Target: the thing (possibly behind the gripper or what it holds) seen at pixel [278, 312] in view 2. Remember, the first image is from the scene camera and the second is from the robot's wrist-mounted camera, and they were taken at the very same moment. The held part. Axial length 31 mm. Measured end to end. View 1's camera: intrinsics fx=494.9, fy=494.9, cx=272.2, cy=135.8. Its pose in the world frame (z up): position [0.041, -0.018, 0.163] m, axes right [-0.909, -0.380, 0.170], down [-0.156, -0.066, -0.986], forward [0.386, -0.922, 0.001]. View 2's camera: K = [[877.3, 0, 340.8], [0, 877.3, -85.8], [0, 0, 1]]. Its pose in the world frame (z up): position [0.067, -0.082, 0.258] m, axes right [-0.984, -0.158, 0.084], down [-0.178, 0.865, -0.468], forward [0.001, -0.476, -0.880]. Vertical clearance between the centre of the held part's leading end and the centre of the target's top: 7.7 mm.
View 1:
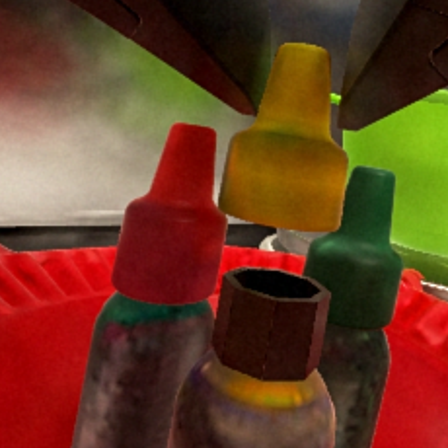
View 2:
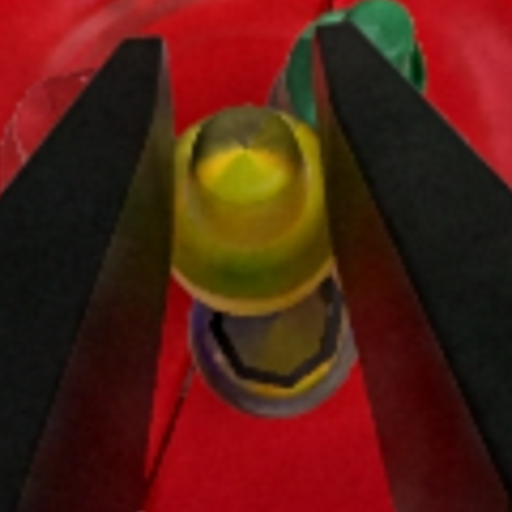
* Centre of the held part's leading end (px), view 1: [277, 220]
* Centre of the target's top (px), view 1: [277, 282]
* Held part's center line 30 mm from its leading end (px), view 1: [304, 50]
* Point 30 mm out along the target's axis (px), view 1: [310, 89]
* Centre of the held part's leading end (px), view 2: [252, 222]
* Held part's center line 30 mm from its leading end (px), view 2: [246, 155]
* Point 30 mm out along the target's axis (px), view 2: [284, 289]
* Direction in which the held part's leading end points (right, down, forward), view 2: [-0.07, 0.50, 0.86]
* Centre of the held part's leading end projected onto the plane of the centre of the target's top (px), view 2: [253, 232]
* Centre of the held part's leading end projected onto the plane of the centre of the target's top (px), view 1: [269, 264]

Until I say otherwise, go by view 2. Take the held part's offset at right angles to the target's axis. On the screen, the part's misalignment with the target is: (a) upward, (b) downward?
(a) upward

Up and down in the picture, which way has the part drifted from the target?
Up

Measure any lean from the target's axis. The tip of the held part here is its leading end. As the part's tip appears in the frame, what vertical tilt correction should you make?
Tip tilted up

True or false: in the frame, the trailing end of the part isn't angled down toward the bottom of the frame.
True

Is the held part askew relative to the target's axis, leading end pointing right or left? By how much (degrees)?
Right, 1°

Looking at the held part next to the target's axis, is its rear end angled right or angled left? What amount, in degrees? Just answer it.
Left, 1°
